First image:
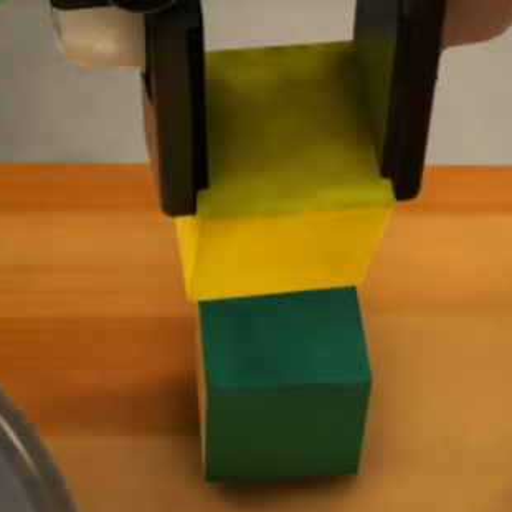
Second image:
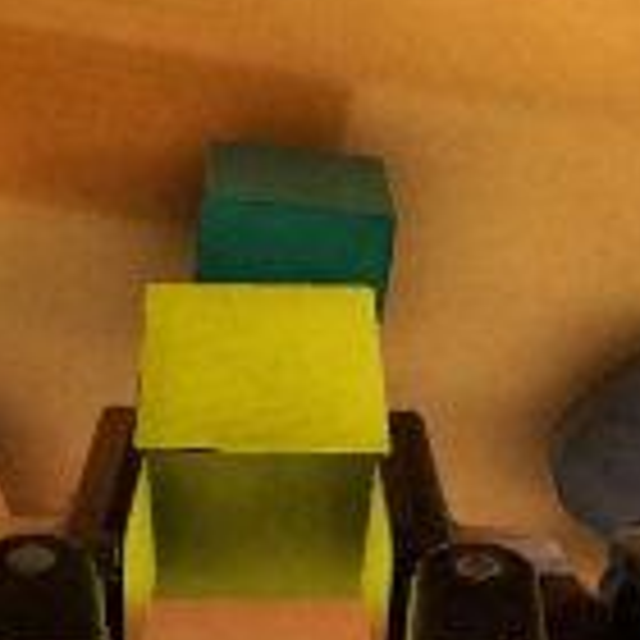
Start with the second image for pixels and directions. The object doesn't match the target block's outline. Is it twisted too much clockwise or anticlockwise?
anticlockwise

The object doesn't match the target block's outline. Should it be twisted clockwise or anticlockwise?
clockwise

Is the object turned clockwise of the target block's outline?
No.

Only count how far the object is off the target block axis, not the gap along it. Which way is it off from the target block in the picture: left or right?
Left

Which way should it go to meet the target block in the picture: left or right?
Right

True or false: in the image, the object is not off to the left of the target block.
False

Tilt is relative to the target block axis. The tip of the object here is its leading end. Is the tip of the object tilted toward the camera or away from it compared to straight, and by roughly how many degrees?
Toward the camera, 18°

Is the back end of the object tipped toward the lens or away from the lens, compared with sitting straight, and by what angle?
Away from the lens, 18°

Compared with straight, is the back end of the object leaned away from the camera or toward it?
Away from the camera

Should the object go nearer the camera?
No
